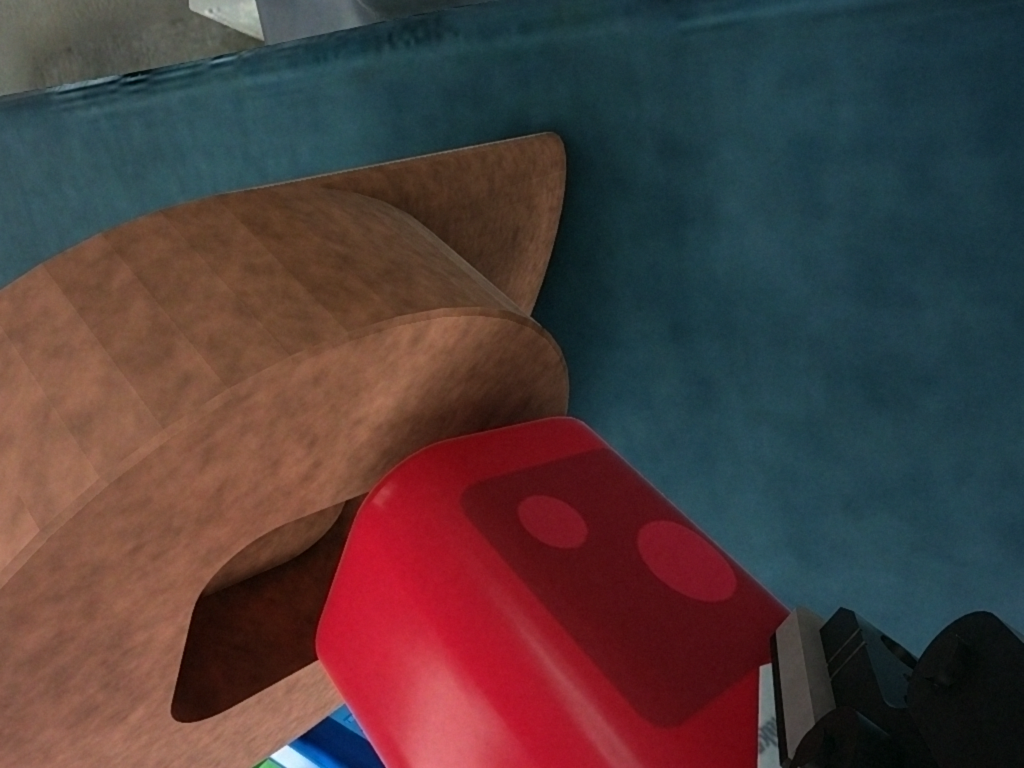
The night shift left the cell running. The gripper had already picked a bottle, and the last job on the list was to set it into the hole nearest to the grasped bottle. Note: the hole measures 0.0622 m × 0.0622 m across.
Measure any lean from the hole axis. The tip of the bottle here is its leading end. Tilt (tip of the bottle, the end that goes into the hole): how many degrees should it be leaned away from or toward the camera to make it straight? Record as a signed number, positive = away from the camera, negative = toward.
-6°
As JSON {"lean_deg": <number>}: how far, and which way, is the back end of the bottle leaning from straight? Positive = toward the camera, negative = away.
{"lean_deg": 6}
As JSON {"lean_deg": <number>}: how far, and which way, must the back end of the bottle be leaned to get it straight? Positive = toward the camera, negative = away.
{"lean_deg": -6}
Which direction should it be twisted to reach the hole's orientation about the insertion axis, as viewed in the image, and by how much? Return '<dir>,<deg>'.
counterclockwise,2
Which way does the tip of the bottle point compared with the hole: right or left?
Right
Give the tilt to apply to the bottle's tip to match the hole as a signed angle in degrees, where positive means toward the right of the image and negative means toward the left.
-2°
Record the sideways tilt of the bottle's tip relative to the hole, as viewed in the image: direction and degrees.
Right, 2°
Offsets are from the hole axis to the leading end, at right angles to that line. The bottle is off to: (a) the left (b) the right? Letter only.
b
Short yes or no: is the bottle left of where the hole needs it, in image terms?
No
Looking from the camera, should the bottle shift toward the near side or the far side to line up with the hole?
Far side
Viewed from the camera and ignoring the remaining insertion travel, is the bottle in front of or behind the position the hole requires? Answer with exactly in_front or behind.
in_front
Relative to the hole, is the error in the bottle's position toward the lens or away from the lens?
Toward the lens
